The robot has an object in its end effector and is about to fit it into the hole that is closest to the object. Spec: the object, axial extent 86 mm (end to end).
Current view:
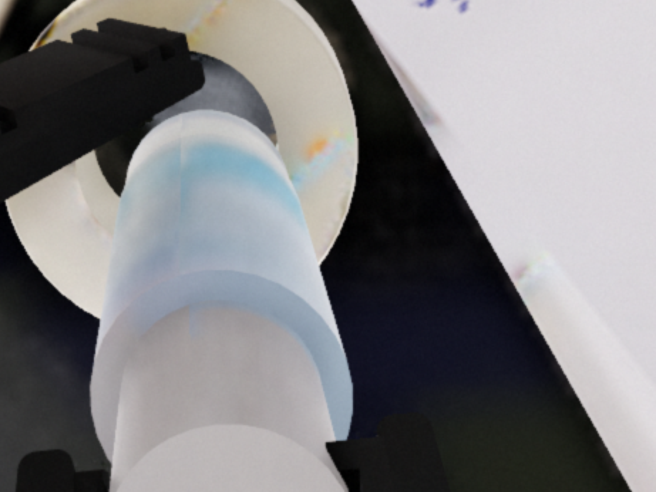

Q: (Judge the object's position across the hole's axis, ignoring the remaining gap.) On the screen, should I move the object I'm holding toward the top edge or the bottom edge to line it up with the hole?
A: top
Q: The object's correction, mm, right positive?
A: -4 mm
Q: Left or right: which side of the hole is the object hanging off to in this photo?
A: right
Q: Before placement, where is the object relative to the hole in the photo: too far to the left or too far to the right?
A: It's too far to the right.
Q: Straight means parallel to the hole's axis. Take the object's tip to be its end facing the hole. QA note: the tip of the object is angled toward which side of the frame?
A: Left
